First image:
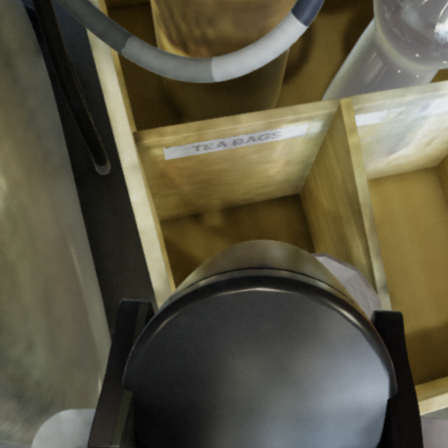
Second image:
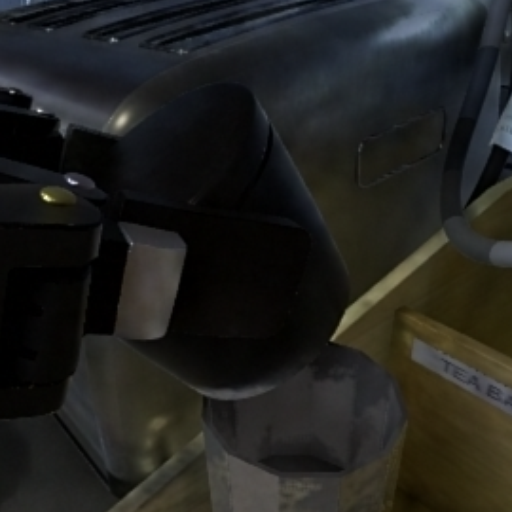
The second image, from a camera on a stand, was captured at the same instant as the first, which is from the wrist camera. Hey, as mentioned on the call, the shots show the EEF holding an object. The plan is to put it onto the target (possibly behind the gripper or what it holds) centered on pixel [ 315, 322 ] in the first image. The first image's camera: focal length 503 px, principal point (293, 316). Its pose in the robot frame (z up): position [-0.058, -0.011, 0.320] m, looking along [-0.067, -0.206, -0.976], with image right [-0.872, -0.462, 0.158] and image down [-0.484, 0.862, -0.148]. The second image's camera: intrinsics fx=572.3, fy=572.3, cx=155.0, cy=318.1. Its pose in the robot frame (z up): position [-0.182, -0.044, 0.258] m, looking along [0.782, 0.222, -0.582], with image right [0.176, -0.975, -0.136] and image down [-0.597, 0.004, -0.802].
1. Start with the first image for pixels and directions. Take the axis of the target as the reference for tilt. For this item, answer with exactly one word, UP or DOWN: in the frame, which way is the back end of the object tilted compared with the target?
DOWN
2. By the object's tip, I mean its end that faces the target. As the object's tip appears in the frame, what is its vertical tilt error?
Tip tilted up
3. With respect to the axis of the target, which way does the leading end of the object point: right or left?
Right
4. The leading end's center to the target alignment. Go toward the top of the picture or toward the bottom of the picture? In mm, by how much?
1 mm up
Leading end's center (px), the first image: (263, 318)
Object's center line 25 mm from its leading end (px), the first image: (263, 354)
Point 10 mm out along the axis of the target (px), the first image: (321, 317)
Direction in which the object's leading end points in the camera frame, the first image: [-0.06, -0.37, 0.93]
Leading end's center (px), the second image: (259, 318)
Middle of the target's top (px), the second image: (299, 397)
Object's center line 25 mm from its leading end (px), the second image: (205, 256)
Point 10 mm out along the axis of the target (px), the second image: (300, 367)
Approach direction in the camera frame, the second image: [0.14, 0.80, 0.58]
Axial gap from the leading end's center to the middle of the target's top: 13 mm
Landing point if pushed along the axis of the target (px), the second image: (261, 355)
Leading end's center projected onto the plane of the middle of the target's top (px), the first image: (259, 324)
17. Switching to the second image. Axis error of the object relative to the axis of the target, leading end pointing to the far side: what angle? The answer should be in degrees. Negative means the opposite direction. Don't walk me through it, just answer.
10
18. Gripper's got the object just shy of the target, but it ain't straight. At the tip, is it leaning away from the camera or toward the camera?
Away
